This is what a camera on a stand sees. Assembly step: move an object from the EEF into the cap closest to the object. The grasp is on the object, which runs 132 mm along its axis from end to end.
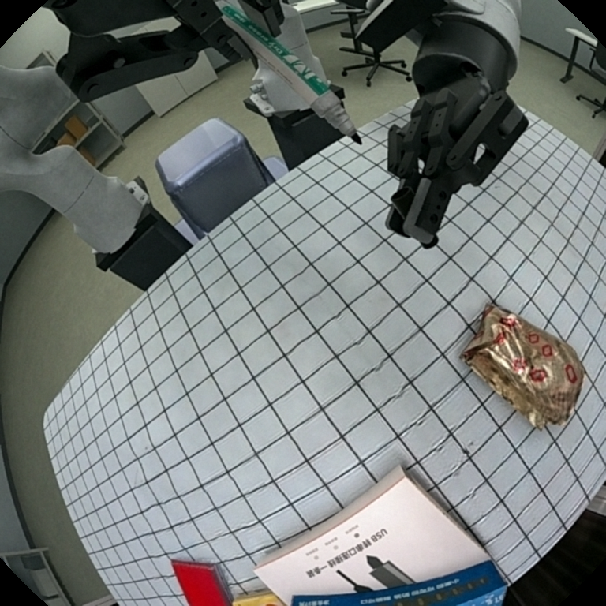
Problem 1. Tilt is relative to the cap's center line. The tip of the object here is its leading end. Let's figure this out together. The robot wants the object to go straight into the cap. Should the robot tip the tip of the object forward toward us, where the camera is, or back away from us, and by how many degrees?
Back away from us, 2 degrees.
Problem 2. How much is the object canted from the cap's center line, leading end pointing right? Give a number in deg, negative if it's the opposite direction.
1
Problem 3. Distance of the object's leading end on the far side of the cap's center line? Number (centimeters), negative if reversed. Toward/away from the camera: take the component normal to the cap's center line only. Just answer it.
-0.28
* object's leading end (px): (361, 144)
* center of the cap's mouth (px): (400, 193)
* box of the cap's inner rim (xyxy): [392, 187, 408, 199]
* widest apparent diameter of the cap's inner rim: 19 px
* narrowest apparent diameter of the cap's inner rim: 7 px
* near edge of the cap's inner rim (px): (402, 196)
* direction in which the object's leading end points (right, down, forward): [0.66, 0.65, 0.38]
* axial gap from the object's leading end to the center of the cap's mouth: 3.99 cm
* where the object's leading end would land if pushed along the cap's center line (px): (398, 196)
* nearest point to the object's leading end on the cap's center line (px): (363, 142)
